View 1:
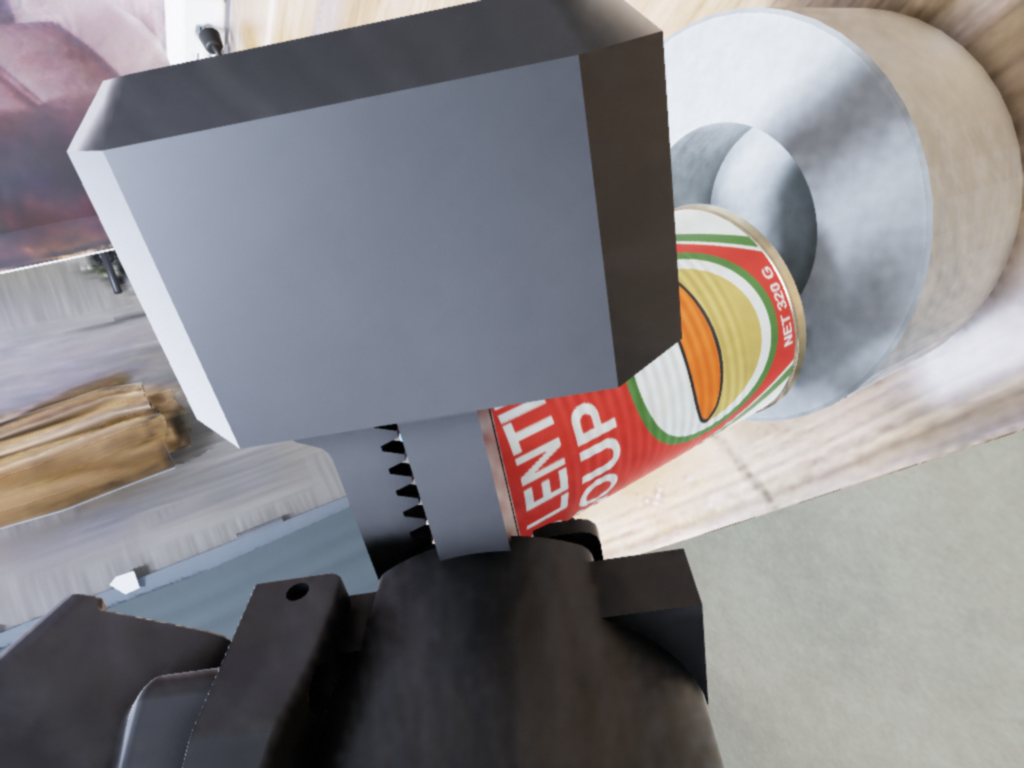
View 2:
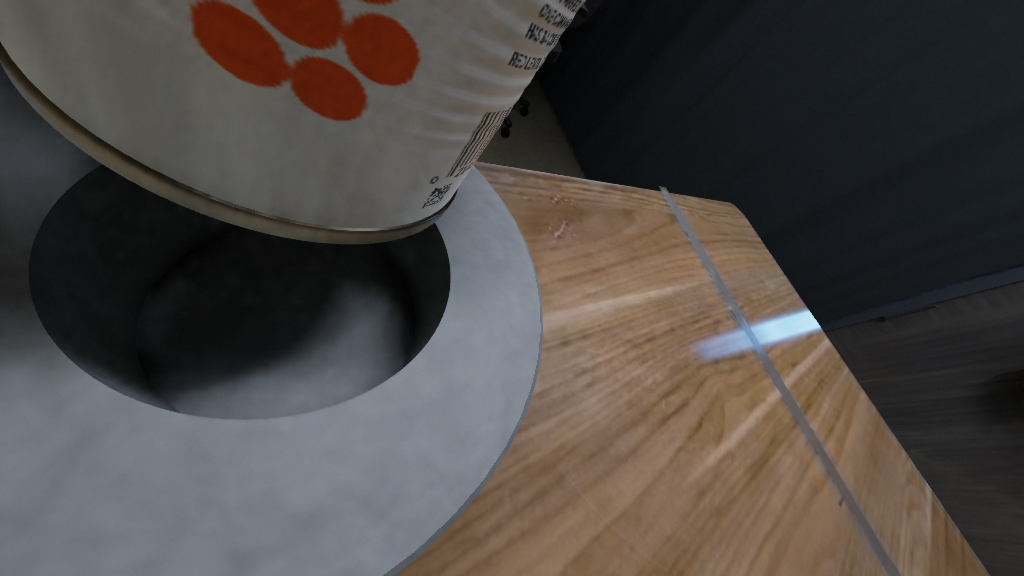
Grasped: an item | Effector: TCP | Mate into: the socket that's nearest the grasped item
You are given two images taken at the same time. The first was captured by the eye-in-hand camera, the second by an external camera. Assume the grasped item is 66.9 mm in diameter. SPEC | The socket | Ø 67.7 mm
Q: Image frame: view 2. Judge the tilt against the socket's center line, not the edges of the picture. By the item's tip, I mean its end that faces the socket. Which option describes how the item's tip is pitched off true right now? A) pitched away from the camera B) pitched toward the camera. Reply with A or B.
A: B
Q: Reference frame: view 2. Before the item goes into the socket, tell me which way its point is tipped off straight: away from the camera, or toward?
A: Toward
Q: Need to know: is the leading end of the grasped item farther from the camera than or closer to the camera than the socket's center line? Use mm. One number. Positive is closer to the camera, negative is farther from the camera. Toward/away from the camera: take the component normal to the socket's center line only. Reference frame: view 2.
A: -23
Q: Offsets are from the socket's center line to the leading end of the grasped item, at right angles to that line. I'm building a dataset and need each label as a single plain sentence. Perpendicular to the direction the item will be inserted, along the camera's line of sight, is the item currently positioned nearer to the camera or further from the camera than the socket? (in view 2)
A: It is positioned further from the camera.
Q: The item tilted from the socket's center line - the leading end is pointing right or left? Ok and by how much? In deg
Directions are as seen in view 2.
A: left, 8 degrees
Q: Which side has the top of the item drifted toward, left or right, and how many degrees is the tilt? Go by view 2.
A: Right, 8°
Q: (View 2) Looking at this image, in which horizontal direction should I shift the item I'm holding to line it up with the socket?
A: To the left.
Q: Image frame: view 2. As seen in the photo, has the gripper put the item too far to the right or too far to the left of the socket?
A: It has put it too far to the right.
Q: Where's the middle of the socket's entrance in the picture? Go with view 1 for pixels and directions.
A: [719, 233]
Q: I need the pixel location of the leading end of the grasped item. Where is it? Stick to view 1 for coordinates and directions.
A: [712, 311]
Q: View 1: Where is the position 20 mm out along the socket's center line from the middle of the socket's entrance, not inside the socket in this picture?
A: [677, 244]
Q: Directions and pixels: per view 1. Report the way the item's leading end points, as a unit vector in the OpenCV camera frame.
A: [0.84, -0.38, 0.40]
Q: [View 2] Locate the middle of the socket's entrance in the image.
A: [300, 250]
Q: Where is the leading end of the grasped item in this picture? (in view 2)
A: [306, 110]
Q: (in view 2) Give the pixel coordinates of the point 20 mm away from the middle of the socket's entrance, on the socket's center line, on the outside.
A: [297, 187]
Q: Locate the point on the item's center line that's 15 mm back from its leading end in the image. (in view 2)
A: [320, 35]
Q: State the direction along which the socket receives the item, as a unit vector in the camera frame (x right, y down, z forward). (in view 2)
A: [-0.50, 0.44, 0.75]
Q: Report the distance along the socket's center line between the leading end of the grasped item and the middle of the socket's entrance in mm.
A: 17 mm
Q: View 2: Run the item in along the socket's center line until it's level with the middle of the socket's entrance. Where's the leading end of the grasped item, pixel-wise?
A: [307, 170]
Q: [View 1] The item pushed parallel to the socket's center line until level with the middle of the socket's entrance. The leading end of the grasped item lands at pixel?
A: [747, 299]
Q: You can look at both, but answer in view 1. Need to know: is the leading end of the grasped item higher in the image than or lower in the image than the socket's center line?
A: lower
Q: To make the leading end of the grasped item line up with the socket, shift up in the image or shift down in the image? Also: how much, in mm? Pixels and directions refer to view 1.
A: up, 23 mm
